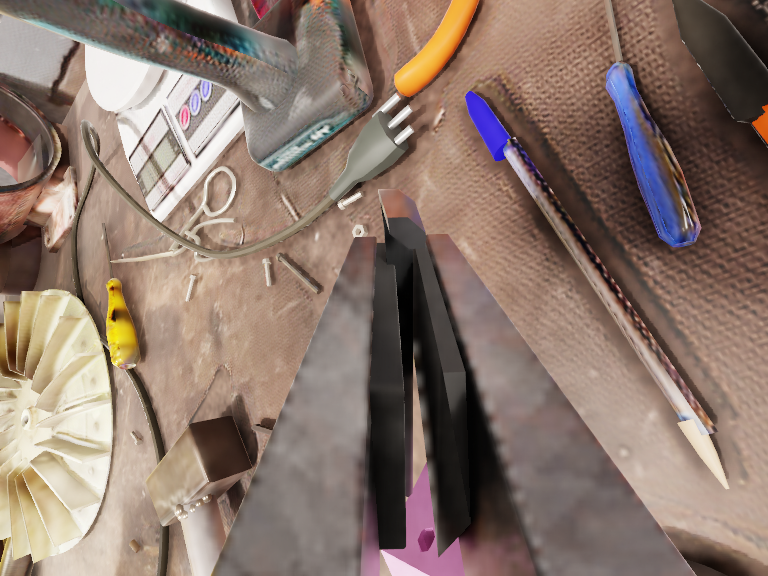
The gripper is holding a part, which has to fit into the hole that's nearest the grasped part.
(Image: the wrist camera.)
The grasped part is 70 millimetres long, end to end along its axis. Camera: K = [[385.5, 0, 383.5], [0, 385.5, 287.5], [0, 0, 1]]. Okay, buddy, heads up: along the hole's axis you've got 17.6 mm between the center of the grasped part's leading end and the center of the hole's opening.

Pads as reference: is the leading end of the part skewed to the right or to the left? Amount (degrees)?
right, 1.8 degrees
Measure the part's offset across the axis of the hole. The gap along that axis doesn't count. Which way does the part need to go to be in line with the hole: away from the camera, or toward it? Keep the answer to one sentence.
It needs to go toward the camera.
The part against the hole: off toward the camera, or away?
away
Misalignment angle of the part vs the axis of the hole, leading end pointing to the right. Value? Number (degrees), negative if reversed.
-9.7
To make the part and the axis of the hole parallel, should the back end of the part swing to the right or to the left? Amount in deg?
left, 9.7 degrees
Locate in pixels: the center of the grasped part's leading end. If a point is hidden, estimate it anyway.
(409, 494)
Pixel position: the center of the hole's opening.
(425, 539)
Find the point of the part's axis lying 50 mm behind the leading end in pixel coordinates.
(399, 302)
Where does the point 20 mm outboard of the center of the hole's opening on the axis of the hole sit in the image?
(409, 489)
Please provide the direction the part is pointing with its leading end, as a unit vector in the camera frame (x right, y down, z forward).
[0.06, 0.88, 0.47]
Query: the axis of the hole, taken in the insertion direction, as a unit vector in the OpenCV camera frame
[0.23, 0.85, 0.47]
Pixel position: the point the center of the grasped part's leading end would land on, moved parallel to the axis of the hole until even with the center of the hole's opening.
(424, 536)
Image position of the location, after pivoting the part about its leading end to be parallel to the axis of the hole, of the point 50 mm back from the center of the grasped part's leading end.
(348, 311)
